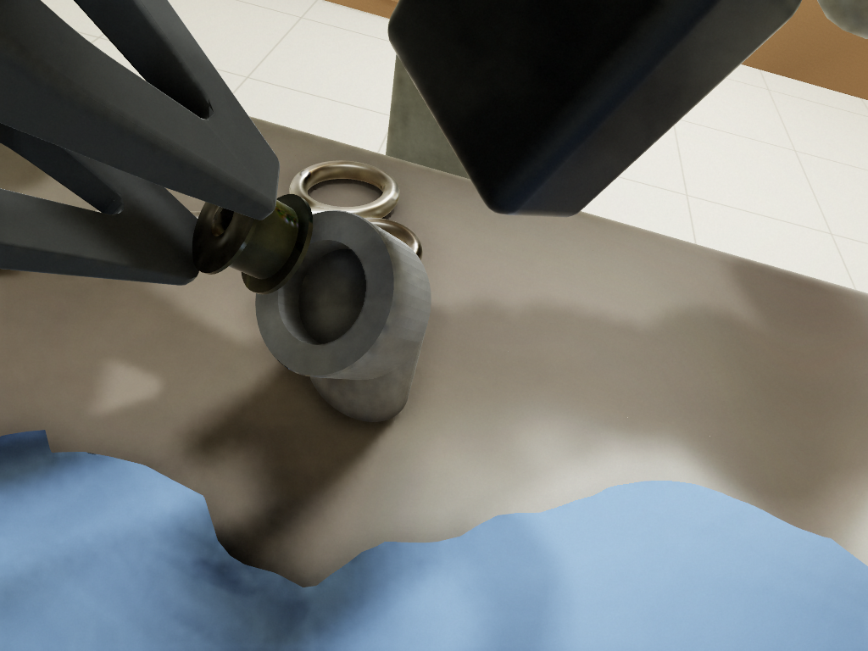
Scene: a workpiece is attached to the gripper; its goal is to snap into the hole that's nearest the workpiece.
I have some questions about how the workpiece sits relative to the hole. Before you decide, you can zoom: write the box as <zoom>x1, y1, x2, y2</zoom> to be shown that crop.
<zoom>180, 110, 490, 420</zoom>
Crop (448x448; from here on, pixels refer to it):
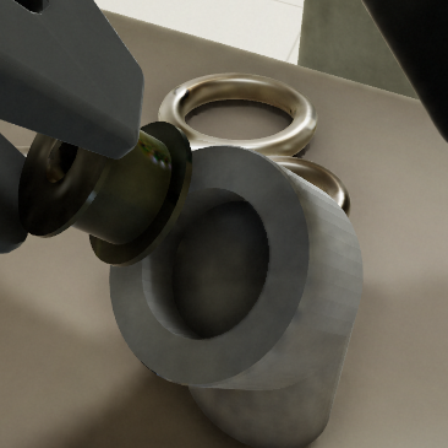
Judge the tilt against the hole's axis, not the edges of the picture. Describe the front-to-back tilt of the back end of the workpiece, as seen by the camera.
Leaning away from the camera
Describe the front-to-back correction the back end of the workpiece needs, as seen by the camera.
Leaning toward the camera
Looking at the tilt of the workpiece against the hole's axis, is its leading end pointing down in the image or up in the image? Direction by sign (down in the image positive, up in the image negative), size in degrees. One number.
+4.3
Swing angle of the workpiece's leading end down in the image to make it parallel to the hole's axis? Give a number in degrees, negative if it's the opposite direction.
-4.3
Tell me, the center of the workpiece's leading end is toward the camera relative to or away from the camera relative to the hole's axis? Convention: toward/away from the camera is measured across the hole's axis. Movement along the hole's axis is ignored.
Away
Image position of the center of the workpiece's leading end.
(141, 194)
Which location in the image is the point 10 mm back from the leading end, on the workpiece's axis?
(74, 162)
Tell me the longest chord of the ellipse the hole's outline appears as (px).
154 px
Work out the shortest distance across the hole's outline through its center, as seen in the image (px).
123 px
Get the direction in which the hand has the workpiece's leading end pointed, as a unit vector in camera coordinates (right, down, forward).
[0.59, 0.28, 0.75]
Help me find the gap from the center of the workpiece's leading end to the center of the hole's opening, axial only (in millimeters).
11.1 mm
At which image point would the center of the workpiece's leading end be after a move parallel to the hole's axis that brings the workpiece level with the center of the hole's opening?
(192, 215)
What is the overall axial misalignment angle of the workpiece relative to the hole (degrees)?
16.4°
